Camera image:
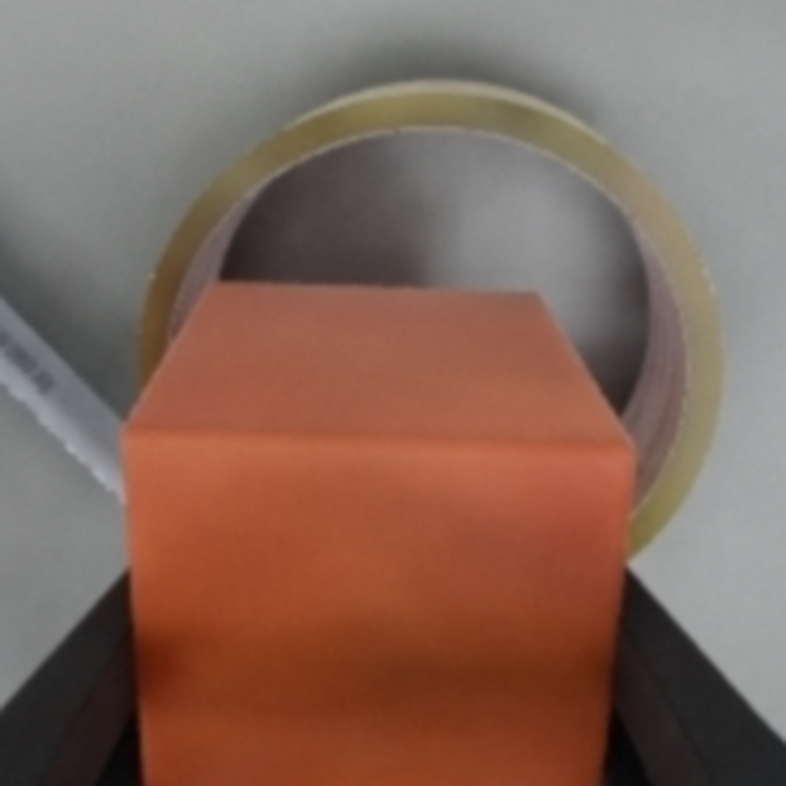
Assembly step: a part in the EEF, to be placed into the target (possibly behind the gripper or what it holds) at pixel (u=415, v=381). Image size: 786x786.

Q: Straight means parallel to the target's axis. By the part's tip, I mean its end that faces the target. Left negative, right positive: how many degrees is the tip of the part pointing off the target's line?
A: -6°
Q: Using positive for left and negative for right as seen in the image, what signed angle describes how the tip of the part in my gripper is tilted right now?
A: 6°
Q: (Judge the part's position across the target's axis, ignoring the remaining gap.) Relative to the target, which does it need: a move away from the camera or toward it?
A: toward
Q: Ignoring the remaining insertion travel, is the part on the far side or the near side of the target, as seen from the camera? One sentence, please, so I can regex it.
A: It is on the far side.
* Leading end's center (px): (369, 446)
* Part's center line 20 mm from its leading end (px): (367, 515)
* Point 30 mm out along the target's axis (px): (399, 476)
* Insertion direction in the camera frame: [0.12, -0.29, 0.95]
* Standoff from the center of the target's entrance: 3.7 mm
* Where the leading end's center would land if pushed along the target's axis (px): (371, 435)
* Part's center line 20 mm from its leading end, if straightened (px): (351, 514)
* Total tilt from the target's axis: 6°
